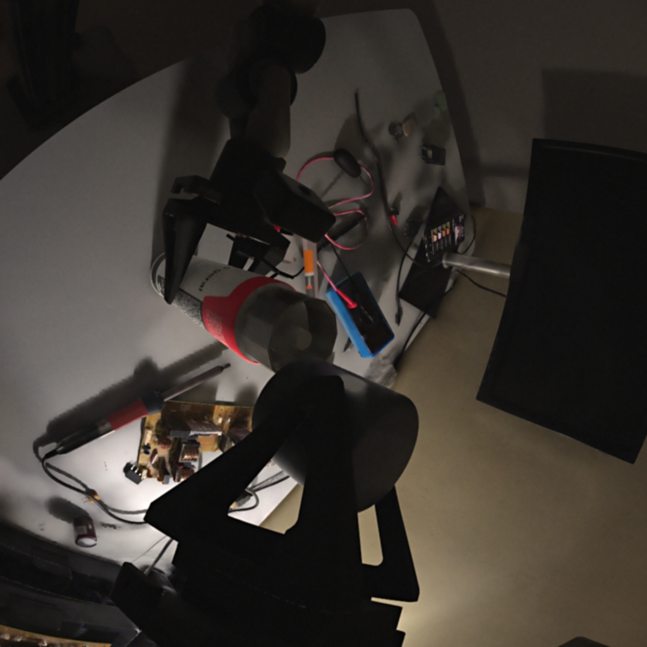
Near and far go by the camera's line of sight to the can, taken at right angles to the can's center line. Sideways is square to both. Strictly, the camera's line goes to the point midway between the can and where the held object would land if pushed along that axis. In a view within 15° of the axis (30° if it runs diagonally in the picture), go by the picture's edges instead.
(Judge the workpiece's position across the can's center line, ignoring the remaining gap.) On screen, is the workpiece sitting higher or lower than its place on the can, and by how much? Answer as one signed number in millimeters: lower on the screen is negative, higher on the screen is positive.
-31.4 mm

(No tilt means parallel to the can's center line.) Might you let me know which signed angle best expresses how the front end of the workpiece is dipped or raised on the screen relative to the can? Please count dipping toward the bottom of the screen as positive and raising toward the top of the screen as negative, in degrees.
+3°

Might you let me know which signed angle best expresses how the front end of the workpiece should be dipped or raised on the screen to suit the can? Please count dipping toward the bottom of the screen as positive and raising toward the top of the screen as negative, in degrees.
-3°

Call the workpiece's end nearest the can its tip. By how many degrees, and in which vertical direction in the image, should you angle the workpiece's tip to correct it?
3° up

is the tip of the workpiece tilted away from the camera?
yes
